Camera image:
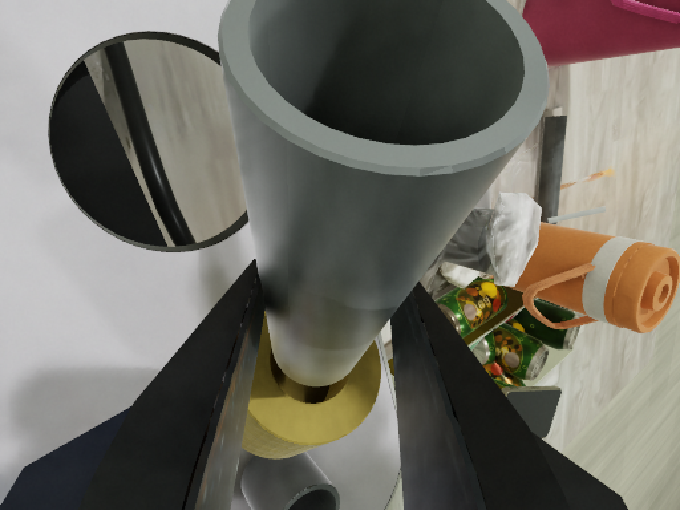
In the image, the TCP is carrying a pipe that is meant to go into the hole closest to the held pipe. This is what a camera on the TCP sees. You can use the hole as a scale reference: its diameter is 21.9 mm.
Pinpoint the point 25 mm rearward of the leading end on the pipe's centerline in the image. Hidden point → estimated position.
(325, 306)
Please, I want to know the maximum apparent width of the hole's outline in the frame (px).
84
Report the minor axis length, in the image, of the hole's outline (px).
79
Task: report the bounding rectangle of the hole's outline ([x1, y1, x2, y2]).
[270, 320, 350, 403]
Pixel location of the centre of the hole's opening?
(311, 359)
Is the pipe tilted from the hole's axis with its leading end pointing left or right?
right
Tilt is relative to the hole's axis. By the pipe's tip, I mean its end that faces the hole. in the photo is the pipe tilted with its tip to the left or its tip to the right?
right
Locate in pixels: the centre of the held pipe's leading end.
(316, 340)
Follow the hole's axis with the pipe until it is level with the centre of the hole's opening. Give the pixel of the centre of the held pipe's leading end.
(303, 355)
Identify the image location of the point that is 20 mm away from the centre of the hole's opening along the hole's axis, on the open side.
(335, 334)
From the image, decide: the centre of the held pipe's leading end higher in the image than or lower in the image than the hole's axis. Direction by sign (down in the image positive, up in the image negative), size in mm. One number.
-0.9
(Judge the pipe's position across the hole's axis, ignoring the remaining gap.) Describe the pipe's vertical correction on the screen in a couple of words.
Move it down
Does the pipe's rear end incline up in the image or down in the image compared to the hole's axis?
down
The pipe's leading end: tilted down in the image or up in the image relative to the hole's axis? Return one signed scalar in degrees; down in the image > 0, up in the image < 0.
-5
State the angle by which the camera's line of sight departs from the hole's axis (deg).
22
